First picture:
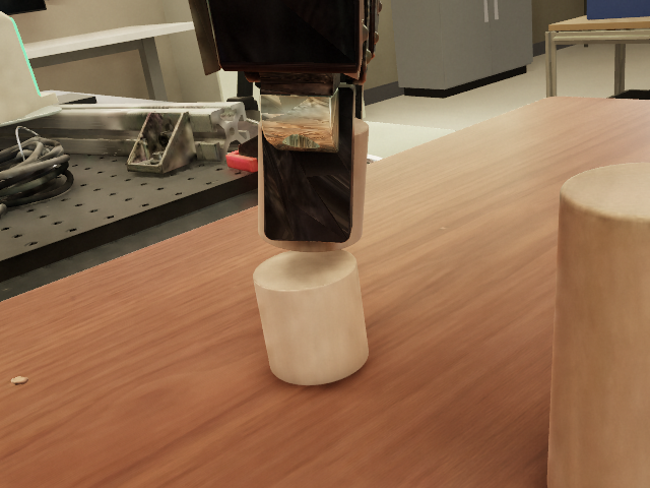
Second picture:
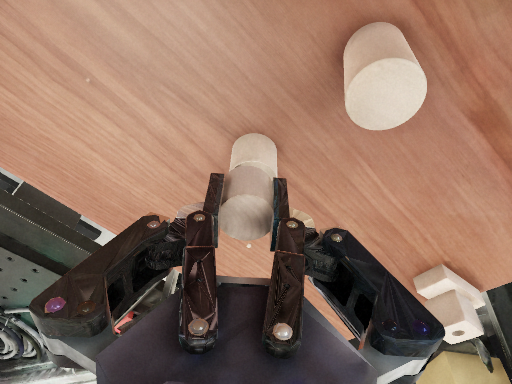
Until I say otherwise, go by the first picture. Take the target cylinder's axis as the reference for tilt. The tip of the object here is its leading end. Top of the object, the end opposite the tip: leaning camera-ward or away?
Camera-ward

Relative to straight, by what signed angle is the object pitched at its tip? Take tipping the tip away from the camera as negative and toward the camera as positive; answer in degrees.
-2.3°

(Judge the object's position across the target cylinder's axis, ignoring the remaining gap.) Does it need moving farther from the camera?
No.

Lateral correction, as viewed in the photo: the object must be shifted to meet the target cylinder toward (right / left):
Left

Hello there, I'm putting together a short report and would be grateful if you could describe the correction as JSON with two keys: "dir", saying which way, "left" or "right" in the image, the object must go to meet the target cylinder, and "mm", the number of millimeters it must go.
{"dir": "left", "mm": 3.1}

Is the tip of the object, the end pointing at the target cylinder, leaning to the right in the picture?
No

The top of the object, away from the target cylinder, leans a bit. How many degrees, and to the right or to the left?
9.3° to the right
